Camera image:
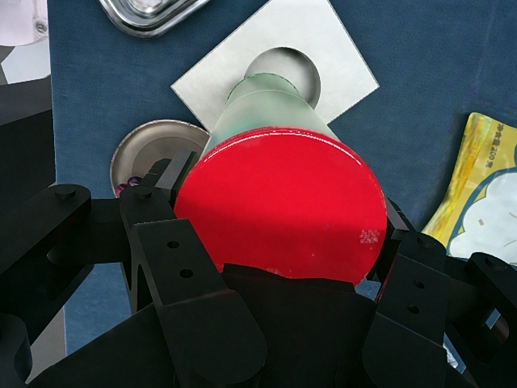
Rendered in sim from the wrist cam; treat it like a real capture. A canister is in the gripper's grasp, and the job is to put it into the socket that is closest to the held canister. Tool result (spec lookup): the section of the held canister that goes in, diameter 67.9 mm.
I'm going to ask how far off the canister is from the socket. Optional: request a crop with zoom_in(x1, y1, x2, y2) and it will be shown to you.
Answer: zoom_in(170, 0, 460, 290)
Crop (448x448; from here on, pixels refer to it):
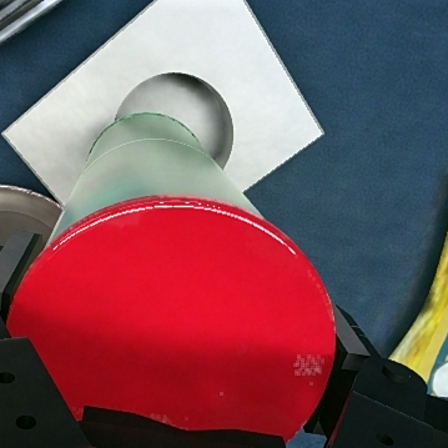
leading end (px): (146, 176)
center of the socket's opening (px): (172, 138)
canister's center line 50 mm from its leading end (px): (149, 197)
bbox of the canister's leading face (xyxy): [85, 112, 207, 235]
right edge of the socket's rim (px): (233, 138)
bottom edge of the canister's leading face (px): (146, 236)
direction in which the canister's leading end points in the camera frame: [-0.01, -0.41, 0.91]
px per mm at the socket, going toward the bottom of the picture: 1.8

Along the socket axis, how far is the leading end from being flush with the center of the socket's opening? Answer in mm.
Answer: Unclear from nearly end-on: about 12 to 44 mm. A side view would settle it.
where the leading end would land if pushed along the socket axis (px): (145, 171)

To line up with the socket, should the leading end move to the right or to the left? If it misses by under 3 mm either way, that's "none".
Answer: right

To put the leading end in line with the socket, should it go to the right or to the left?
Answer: right

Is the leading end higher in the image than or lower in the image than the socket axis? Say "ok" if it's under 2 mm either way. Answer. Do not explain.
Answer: lower

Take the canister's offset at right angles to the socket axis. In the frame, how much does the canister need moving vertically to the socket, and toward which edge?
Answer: 18.5 mm, toward the top edge

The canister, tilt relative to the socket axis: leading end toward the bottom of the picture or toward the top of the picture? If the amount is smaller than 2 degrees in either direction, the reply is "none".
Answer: none
